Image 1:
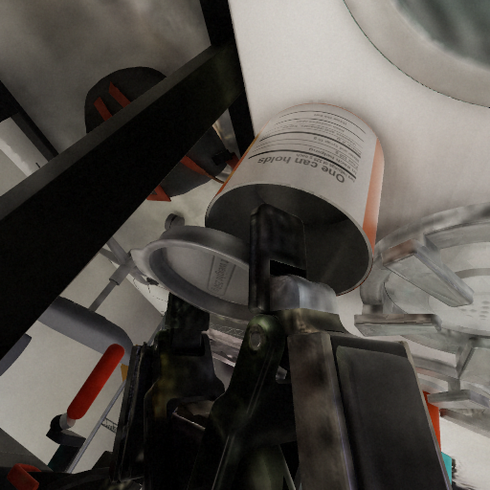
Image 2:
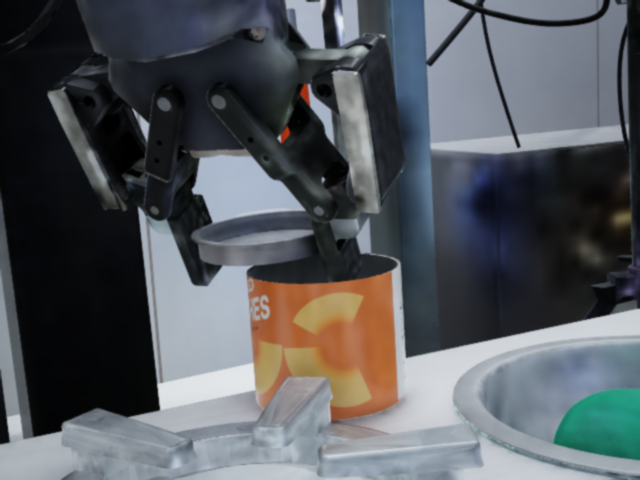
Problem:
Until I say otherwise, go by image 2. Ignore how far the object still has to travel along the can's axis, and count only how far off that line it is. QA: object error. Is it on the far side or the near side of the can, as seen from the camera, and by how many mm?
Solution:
Far side, 19.3 mm
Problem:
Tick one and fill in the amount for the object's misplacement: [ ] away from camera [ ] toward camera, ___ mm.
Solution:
Away from camera, 19.3 mm
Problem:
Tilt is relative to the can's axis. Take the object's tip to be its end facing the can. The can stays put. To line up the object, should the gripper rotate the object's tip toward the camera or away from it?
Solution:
Rotate the tip 3° toward the camera.
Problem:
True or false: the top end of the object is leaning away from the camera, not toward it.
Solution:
False
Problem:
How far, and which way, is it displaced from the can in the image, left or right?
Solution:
22.5 mm left
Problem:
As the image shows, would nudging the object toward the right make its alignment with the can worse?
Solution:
No
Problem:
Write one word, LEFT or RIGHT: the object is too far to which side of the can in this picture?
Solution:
LEFT
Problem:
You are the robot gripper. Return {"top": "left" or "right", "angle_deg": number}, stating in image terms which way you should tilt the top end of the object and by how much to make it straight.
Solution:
{"top": "right", "angle_deg": 3}
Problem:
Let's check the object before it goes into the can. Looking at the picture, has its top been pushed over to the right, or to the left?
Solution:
Left
